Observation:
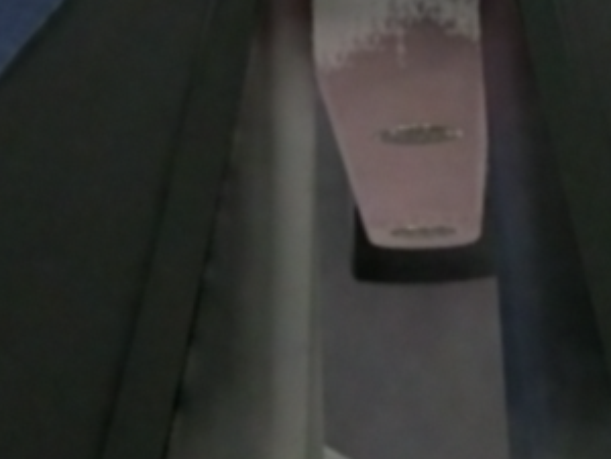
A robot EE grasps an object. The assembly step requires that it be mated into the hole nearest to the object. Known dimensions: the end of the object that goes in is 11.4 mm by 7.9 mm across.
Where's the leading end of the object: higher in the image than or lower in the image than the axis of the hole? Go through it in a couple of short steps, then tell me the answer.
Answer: Leading end at (424, 212), hole at (426, 221)
Gap along the axis ≈ 1.0 mm
Pushed straight in, it lands at (424, 214)
Its miss has a component of 6.9 px up in the image
Scale that way ≈ 9.58 px/mm
Offset = 6.9 / 9.58 = 0.7 mm
Answer: higher

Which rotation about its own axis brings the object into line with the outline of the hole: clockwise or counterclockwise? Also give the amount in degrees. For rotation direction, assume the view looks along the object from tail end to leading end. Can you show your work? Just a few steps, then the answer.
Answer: Across its leading end, its midline runs from (385, 213) to (464, 211)
Matched to the hole, that would run from (385, 213) to (463, 210)
So it's rolled about 1° clockwise
Answer: counterclockwise, 1 degree

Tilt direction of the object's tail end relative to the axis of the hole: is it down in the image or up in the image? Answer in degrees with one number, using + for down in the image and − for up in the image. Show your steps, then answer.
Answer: Leading end at (424, 212)
50 mm back along its center line: (412, 107)
If it were straight, that would be at (418, 44)
The difference has a component of 62.6 px down in the image
At about 12.09 px/mm, that's 62.6 / 12.09 = 5.2 mm
Its tail end leans asin(5.2 / 50) = 6° that way, so its leading end points up in the image
Answer: 6

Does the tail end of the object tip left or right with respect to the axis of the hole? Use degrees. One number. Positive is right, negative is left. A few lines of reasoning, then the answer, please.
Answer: Leading end at (424, 212)
50 mm back along its center line: (412, 107)
If it were straight, that would be at (418, 44)
The difference has a component of 6.6 px left
At about 12.58 px/mm, that's 6.6 / 12.58 = 0.5 mm
Its tail end leans asin(0.5 / 50) = 1° that way, so its leading end points right
Answer: -1

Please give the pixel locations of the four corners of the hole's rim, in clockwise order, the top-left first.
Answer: (348, 165), (499, 158), (507, 280), (350, 286)

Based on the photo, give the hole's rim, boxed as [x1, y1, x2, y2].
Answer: [348, 158, 507, 286]

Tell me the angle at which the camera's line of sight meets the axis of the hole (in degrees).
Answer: 15 degrees
